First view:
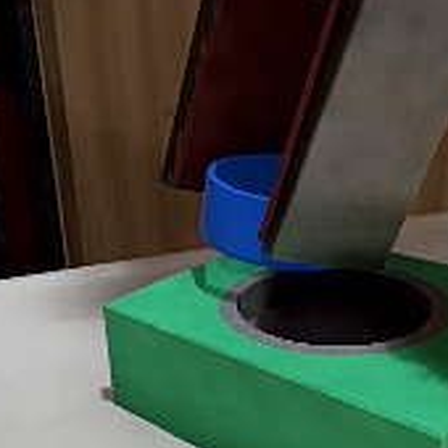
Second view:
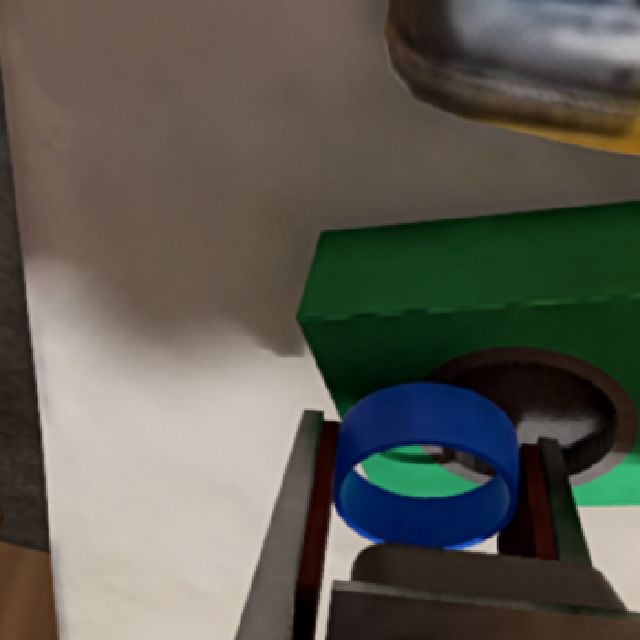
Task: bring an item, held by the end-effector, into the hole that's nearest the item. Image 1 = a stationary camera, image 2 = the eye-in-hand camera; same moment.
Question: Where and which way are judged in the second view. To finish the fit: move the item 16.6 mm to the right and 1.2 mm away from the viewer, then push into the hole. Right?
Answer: Not yet. Tilt the item's rear end 6 degrees to the left and 4 degrees away from the viewer, pivoting on its leading end. Then make that move, and push it straight in.
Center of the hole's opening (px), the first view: (332, 302)
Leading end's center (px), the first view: (282, 236)
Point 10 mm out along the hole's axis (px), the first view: (334, 251)
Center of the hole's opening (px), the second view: (521, 426)
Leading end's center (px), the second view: (426, 446)
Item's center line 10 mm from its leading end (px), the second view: (425, 490)
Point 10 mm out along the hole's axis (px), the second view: (517, 470)
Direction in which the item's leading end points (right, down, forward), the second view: [0.04, -0.77, 0.63]
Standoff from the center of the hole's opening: 8.2 mm
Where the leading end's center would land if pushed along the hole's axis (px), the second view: (432, 411)
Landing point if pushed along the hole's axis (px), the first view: (282, 275)
